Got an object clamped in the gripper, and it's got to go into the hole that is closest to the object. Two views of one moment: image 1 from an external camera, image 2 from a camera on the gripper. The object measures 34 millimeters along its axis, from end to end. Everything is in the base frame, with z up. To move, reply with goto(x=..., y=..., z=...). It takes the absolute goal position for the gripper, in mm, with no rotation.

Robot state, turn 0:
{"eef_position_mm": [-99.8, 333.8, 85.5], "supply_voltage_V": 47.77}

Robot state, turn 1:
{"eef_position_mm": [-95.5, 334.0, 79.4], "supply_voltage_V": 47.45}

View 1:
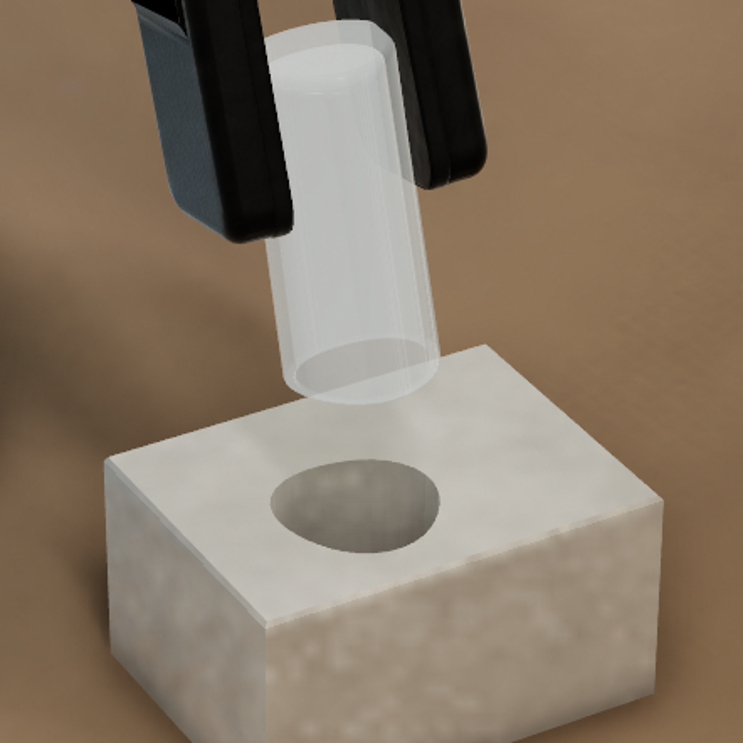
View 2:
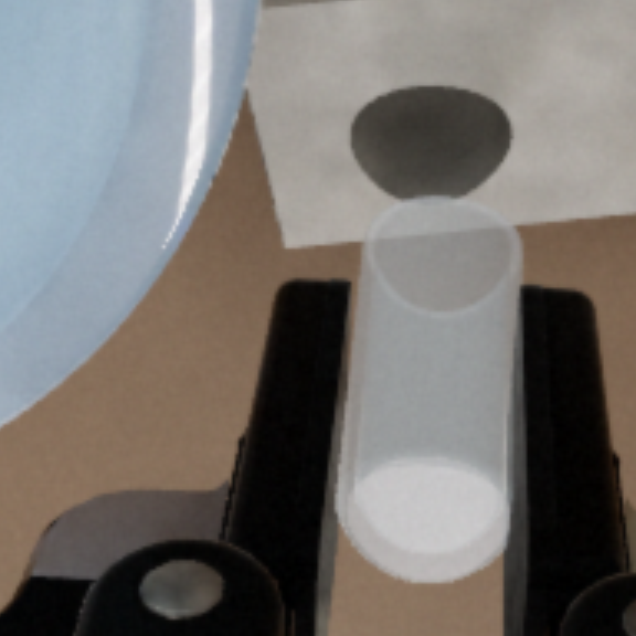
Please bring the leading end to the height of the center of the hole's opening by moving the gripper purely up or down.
goto(x=-95.5, y=334.0, z=63.4)

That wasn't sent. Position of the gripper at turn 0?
[-99.8, 333.8, 85.5]

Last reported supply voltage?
47.45 V

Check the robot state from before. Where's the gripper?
[-95.5, 334.0, 79.4]

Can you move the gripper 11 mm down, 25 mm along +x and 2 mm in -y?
goto(x=-70.5, y=332.0, z=68.4)
